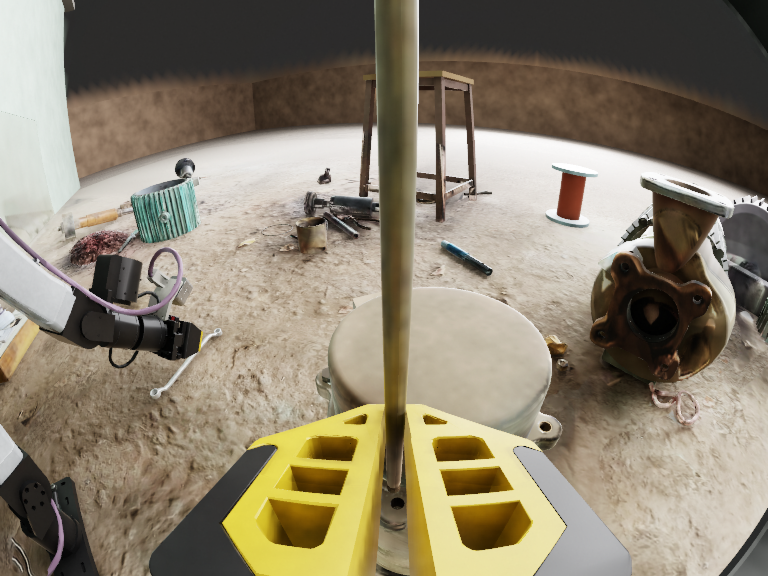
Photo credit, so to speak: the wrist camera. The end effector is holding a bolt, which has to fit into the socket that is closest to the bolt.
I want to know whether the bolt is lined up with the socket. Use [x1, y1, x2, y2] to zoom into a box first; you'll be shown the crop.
[350, 420, 450, 520]
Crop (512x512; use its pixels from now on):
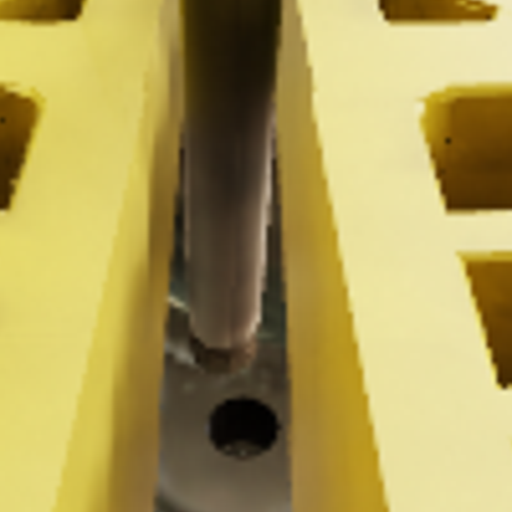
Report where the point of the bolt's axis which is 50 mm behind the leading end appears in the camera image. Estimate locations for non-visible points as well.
(229, 74)
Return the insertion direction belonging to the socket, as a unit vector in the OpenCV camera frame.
[0.02, 0.87, 0.50]
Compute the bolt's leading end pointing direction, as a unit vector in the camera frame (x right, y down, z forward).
[0.02, 0.78, 0.62]
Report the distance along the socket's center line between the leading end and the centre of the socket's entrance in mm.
8 mm
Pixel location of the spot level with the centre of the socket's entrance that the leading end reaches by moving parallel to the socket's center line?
(222, 389)
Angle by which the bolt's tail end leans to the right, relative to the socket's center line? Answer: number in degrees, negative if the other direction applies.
+0.4
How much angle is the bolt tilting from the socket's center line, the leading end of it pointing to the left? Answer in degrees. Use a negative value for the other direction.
+0.4
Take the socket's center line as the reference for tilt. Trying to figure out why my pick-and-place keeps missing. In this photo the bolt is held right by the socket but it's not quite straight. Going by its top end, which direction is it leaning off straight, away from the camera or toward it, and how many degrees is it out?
Toward the camera, 8.4°
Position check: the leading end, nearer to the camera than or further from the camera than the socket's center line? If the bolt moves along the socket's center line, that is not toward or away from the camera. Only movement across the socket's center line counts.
further
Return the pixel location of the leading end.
(223, 347)
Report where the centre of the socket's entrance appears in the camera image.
(242, 427)
